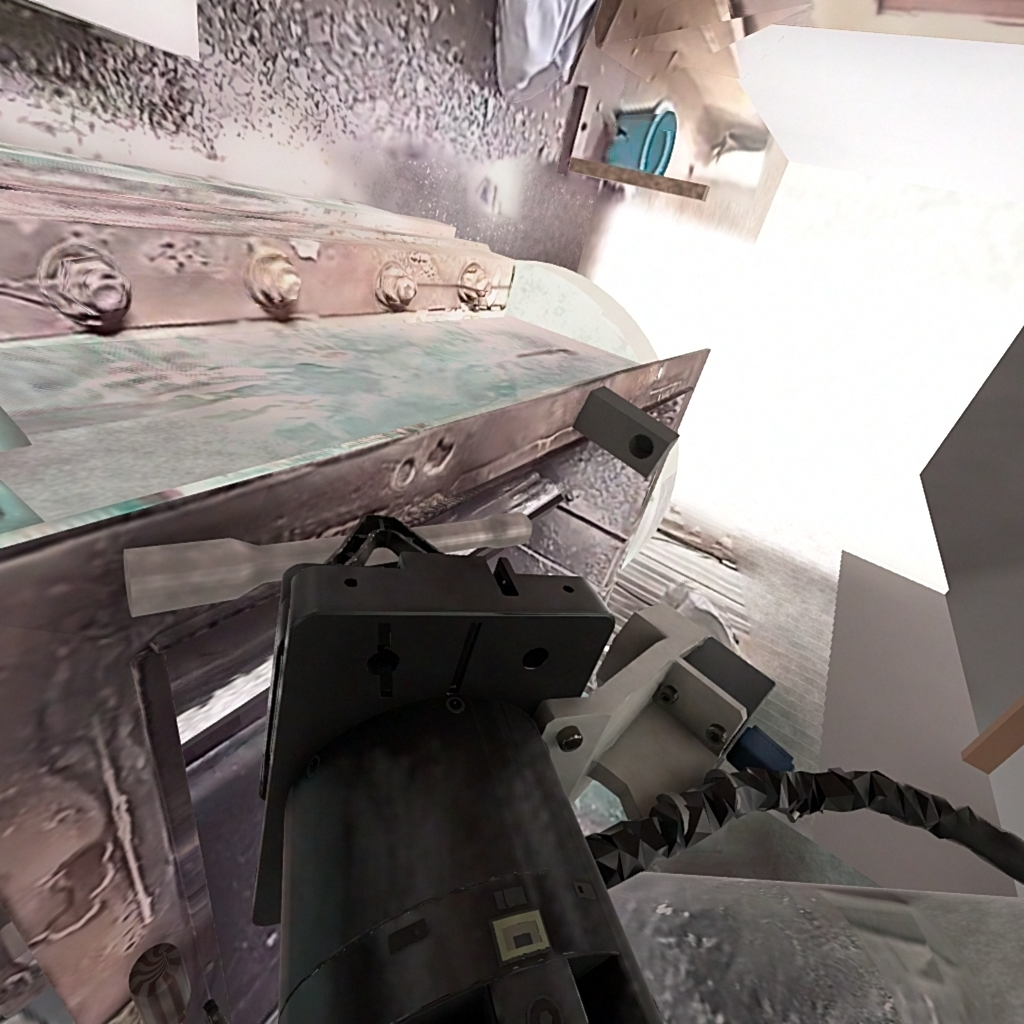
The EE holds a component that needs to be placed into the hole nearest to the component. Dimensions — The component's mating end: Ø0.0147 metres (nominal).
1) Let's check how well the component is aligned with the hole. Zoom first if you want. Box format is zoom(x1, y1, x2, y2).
zoom(430, 380, 710, 660)
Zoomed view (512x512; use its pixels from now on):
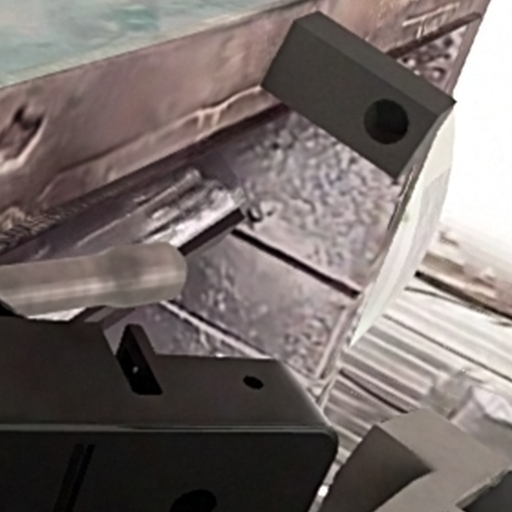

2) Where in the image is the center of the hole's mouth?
(385, 122)

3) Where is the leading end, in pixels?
(173, 269)

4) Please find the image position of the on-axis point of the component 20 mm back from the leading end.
(111, 277)

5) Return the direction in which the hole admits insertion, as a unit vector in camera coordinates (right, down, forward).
[0.54, -0.34, 0.77]

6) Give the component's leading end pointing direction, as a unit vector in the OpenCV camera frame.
[0.76, -0.08, 0.65]

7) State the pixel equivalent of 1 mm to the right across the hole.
2.6

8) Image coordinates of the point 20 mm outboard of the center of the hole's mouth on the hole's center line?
(367, 135)

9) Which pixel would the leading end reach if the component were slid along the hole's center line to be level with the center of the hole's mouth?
(386, 121)

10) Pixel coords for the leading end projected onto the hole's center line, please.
(173, 270)

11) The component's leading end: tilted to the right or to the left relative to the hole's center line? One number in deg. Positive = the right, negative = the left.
17.6

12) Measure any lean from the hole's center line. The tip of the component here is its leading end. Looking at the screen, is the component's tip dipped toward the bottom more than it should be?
Yes

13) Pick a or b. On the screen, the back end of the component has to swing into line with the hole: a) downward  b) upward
a

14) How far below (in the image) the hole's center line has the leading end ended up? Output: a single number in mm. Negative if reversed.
-0.3
